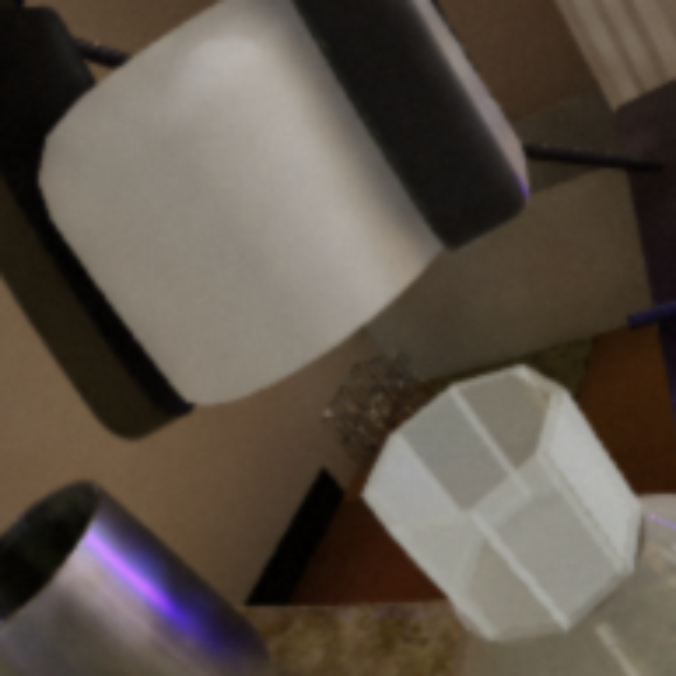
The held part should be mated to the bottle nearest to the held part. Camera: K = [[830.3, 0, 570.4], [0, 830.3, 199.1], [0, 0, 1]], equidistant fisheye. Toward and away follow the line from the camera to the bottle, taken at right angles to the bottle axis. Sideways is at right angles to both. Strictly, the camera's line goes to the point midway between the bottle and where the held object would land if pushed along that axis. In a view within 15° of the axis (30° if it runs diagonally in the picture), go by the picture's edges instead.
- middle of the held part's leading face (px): (316,290)
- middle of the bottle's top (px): (460,444)
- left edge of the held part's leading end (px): (180,390)
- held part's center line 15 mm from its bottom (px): (212,139)
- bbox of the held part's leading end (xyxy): [181, 190, 463, 406]
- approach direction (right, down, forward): [0.45, 0.82, 0.35]

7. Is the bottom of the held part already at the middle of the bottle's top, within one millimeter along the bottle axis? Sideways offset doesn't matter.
no
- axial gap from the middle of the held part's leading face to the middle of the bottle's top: 22 mm
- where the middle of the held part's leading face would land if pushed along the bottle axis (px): (454,476)
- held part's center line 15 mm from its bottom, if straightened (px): (214,138)

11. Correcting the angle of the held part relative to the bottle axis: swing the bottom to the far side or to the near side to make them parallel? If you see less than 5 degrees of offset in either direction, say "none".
none

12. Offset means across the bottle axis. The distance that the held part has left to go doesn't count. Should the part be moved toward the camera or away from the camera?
away from the camera

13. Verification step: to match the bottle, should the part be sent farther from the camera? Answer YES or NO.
YES
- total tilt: 1 degree
